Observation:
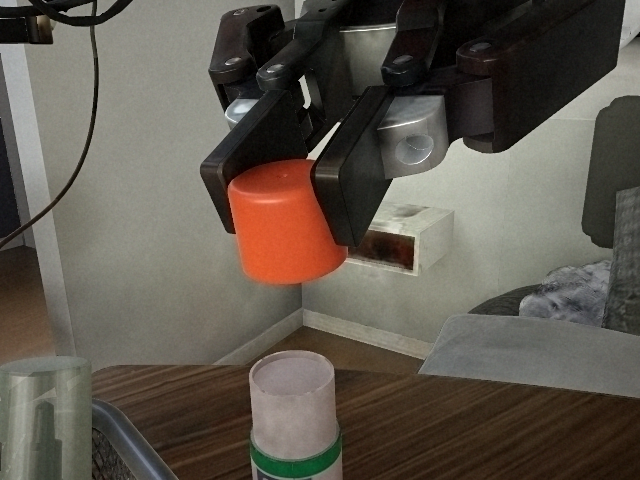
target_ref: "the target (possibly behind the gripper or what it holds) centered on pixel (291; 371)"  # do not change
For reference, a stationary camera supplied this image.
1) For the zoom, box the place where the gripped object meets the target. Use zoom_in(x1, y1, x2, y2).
zoom_in(110, 70, 490, 450)
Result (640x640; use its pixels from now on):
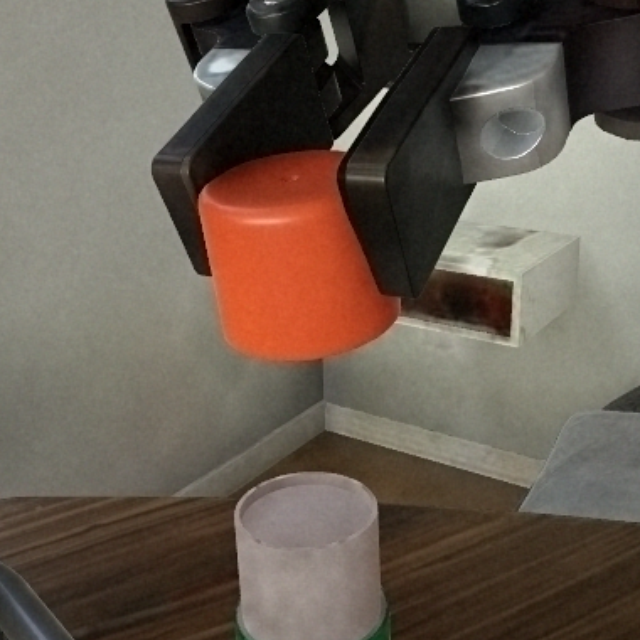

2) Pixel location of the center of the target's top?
[306, 508]

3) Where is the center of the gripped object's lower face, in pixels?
[312, 316]

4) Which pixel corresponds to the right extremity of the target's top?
[378, 503]

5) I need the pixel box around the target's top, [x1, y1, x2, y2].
[234, 471, 377, 550]

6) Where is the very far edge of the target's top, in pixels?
[304, 471]

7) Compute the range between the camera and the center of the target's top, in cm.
15.0 cm

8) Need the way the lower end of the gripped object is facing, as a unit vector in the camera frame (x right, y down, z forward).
[0.13, 0.90, 0.43]

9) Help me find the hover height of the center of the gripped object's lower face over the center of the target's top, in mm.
34.3

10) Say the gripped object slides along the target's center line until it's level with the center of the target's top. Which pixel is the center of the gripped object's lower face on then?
[323, 518]

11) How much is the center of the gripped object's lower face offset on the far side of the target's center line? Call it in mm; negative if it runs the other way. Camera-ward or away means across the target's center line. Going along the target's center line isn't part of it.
-3.4

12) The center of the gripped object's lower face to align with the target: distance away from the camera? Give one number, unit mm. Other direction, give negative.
+3.4

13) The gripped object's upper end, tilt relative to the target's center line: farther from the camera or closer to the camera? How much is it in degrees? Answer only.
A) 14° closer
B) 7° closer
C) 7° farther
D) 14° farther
B

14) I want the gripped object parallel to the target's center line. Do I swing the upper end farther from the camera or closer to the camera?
Farther

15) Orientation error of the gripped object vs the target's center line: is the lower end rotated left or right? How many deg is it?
6° right

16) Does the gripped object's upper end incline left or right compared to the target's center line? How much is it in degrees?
6° left

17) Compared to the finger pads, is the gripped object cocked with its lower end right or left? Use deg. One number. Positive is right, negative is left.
+1

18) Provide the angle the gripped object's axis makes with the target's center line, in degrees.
9
